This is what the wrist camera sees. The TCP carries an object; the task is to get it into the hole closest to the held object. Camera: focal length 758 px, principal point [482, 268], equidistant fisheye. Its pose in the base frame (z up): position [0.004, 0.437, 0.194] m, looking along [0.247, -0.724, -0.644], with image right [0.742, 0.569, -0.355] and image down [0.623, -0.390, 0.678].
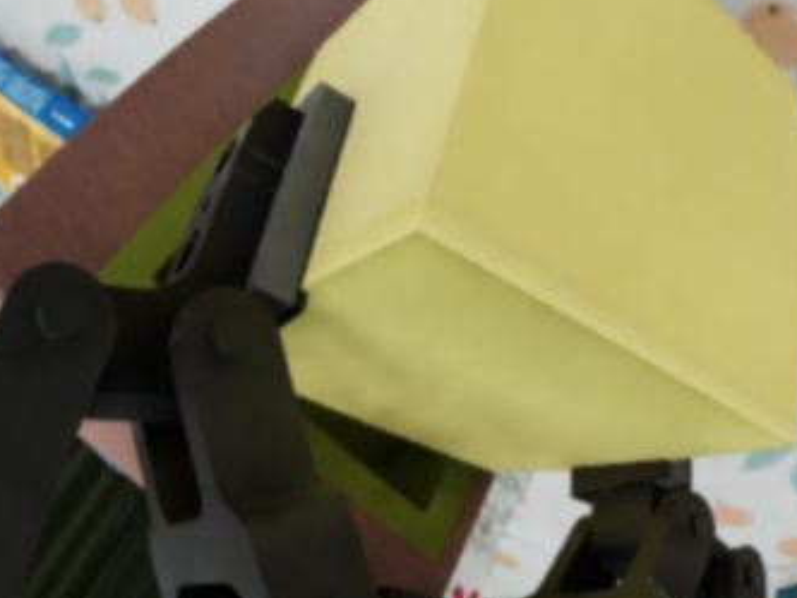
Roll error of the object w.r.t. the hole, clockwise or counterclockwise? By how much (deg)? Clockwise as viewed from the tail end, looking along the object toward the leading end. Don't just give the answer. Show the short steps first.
Across its leading end, its midline runs from [253, 180] to [526, 327]
Matched to the hole, that would run from [278, 141] to [512, 367]
So it's rolled about 17° counterclockwise
=> counterclockwise, 17 deg

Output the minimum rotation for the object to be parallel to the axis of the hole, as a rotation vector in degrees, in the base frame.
[-6, 1, -2]

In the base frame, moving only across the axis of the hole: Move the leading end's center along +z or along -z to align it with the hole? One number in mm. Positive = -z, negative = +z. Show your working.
Move down in the image ≈ 1.1 mm, along [0.89, -0.15, 0.43]
Move farther from the camera ≈ 4.0 mm, along [0.42, -0.07, -0.90]
z: 1.1 × 0.43 + 4.0 × -0.9 = -3.1 mm
=> 3.1

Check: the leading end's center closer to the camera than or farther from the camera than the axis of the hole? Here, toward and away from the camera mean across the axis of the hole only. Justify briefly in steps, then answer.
Leading end at [401, 261], hole at [377, 278]
Gap along the axis ≈ 14.2 mm
Pushed straight in, it lands at [362, 280]
Its miss has a component of 13.8 px closer to the camera
Scale that way ≈ 3.49 px/mm
Offset = 13.8 / 3.49 = 4.0 mm
=> closer

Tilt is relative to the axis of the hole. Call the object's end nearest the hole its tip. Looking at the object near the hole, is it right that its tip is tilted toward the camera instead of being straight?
No

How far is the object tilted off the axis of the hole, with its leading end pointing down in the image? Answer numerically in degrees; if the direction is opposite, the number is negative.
-1

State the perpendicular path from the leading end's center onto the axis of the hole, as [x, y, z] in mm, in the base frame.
[2.6, -0.4, -3.1]

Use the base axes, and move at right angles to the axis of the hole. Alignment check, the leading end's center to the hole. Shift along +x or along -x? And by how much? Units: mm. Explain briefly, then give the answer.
Move down in the image ≈ 1.1 mm, along [0.89, -0.15, 0.43]
Move farther from the camera ≈ 4.0 mm, along [0.42, -0.07, -0.90]
x: 1.1 × 0.89 + 4.0 × 0.42 = 2.7 mm
=> +x, 2.7 mm

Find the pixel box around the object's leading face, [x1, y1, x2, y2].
[188, 48, 550, 473]

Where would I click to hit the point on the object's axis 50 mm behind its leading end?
[574, 181]

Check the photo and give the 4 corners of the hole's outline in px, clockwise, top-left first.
[340, 68], [533, 278], [425, 514], [150, 278]

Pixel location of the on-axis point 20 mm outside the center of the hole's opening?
[434, 251]

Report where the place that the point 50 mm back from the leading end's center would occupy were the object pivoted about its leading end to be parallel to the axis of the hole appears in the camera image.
[590, 171]
